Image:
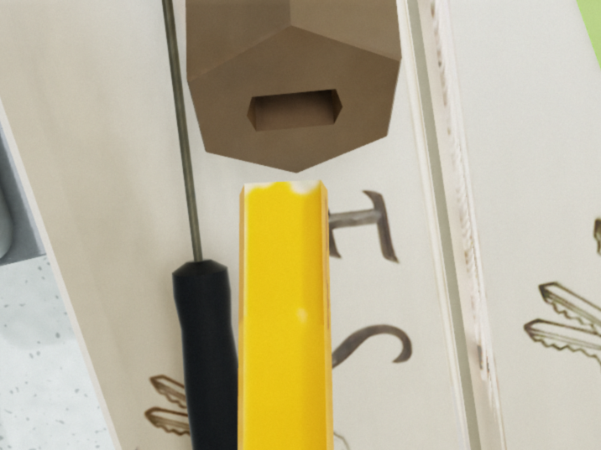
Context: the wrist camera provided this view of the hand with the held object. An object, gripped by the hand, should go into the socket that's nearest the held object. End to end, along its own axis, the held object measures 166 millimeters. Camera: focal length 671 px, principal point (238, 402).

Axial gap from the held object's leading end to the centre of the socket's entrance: 25.6 mm
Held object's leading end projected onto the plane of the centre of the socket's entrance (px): (277, 78)
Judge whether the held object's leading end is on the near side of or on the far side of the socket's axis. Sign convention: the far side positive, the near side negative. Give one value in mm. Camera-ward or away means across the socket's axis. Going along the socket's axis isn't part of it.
-10.7
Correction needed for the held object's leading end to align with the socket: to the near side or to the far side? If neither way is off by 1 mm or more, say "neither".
Far side
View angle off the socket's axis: 54°
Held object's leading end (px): (283, 192)
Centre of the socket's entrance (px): (294, 111)
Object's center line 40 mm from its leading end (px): (284, 394)
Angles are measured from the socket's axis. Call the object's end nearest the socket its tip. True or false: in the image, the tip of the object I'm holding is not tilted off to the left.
True
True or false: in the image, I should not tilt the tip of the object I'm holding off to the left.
False
